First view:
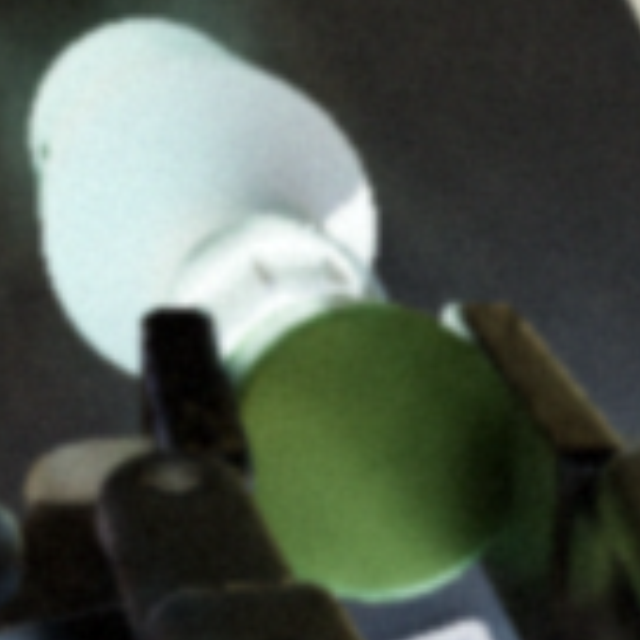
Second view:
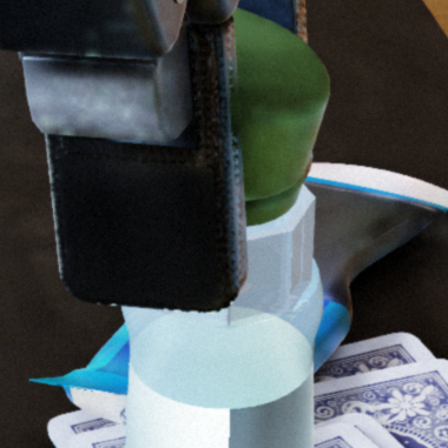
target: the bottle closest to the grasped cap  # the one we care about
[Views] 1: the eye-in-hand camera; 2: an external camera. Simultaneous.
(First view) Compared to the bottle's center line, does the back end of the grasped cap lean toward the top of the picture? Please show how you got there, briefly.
Leading end at [341, 429]
10 mm back along its center line: [361, 443]
If it were straight, that would be at [366, 466]
The difference has a component of 22.0 px toward the top of the picture
At about 9.96 px/mm, that's 22.0 / 9.96 = 2.2 mm
Its back end leans asin(2.2 / 10) = 13° that way, so its leading end points toward the bottom of the picture
Final answer: yes
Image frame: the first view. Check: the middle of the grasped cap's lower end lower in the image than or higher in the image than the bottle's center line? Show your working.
Leading end at [341, 429], bottle at [304, 377]
Gap along the axis ≈ 5.5 mm
Pushed straight on, it lands at [329, 410]
Its miss has a component of 33.1 px toward the bottom of the picture
Scale that way ≈ 9.1 px/mm
Offset = 33.1 / 9.1 = 3.6 mm
Final answer: lower
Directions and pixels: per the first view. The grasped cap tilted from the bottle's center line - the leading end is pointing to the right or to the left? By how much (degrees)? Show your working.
Leading end at [341, 429]
10 mm back along its center line: [361, 443]
If it were straight, that would be at [366, 466]
The difference has a component of 5.0 px to the left
At about 10.49 px/mm, that's 5.0 / 10.49 = 0.5 mm
Its back end leans asin(0.5 / 10) = 3° that way, so its leading end points to the right
Final answer: right, 3°
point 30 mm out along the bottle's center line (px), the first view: [379, 491]
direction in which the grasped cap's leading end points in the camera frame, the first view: [0.03, 0.05, 1.00]
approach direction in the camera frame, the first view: [-0.02, -0.17, 0.99]
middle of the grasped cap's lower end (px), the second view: [191, 164]
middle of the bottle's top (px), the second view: [225, 197]
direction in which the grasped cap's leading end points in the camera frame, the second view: [-0.27, 0.78, 0.56]
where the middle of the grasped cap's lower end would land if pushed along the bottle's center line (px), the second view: [191, 202]
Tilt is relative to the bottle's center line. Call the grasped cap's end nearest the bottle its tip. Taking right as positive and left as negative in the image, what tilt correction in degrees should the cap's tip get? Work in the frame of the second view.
13°
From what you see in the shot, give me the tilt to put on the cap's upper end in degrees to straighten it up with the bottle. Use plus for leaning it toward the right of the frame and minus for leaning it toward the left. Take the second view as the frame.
-13°
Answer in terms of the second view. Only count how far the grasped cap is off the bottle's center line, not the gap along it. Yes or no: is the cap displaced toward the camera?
Yes
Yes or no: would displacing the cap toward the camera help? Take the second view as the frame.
No
